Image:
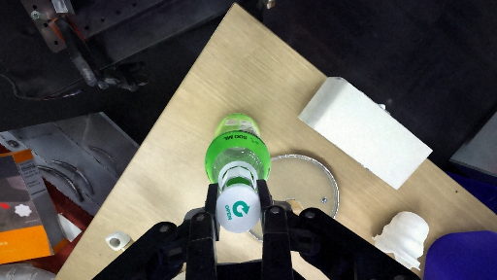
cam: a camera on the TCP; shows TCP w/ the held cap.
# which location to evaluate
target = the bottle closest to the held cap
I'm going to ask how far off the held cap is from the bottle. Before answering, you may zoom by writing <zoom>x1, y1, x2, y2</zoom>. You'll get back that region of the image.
<zoom>200, 160, 300, 260</zoom>
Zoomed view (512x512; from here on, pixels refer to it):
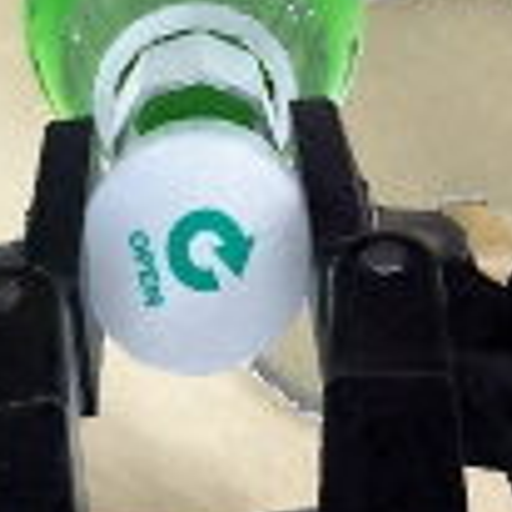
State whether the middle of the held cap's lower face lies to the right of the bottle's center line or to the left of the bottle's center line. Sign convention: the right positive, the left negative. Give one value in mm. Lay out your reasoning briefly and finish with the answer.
Leading end at [200, 226], bottle at [196, 152]
Gap along the axis ≈ 8.9 mm
Pushed straight on, it lands at [199, 195]
Its miss has a component of 2.4 px to the right
Scale that way ≈ 6.85 px/mm
Offset = 2.4 / 6.85 = 0.4 mm
Answer: 0.4
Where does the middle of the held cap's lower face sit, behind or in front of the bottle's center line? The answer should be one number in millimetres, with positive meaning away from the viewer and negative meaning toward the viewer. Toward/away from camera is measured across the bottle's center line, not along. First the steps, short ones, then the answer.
Leading end at [200, 226], bottle at [196, 152]
Gap along the axis ≈ 8.9 mm
Pushed straight on, it lands at [199, 195]
Its miss has a component of 43.6 px away from the viewer
Scale that way ≈ 6.36 px/mm
Offset = 43.6 / 6.36 = 6.9 mm
Answer: 6.9
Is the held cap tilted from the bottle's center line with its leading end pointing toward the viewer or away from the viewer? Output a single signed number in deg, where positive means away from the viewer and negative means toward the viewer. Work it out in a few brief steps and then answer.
If it were straight, the held cap would be seen about 28° from end-on
It's seen about 8° from end-on
Its rear end leans 28 - 8 = 20° toward the viewer, so its leading end points away from the viewer
Answer: 20
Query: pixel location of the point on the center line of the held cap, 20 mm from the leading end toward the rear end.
[197, 250]
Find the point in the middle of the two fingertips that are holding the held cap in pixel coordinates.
[197, 163]
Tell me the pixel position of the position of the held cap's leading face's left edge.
[93, 228]
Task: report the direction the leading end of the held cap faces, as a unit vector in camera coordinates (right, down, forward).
[-0.02, 0.12, 0.99]
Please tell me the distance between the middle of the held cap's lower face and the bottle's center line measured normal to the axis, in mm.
6.9 mm
